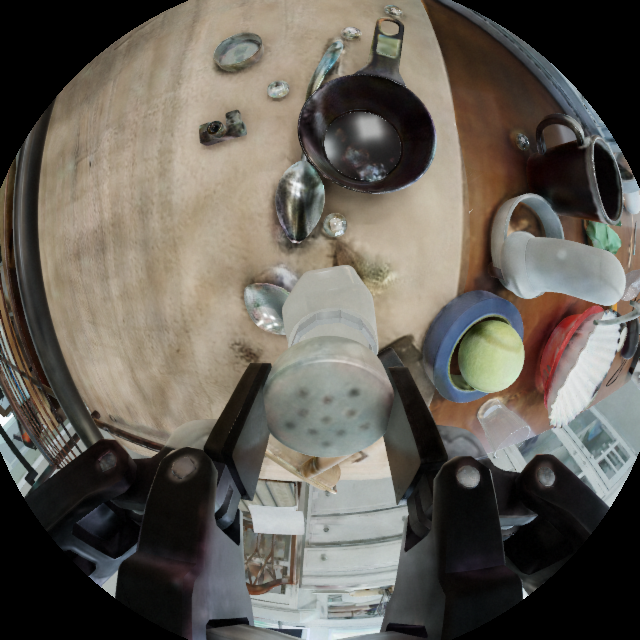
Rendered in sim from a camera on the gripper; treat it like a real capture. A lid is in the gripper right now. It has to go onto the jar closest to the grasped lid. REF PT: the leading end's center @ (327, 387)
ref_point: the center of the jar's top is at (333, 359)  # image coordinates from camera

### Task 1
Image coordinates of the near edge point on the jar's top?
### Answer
(332, 317)

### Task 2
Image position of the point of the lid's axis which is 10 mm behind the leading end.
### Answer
(327, 405)

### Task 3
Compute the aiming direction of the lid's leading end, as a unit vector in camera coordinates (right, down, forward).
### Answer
[0.03, -0.31, 0.95]

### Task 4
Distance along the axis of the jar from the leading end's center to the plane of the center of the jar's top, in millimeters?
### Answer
15 mm

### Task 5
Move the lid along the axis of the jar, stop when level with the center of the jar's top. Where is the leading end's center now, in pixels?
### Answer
(327, 365)

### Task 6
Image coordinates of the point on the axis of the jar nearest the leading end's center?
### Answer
(334, 381)

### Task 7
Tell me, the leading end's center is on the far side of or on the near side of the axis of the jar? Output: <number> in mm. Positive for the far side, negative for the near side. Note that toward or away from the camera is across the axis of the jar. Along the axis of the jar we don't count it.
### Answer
3

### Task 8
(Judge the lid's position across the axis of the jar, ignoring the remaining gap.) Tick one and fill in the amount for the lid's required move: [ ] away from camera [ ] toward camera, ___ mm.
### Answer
Toward camera, 3 mm

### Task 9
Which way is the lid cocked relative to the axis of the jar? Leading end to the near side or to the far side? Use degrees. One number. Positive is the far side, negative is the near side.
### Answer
3

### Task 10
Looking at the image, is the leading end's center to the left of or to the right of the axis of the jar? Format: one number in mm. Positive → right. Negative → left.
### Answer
-2

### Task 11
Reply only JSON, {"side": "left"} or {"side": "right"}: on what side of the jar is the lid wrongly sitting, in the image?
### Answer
{"side": "left"}

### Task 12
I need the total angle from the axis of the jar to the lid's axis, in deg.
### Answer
3 deg
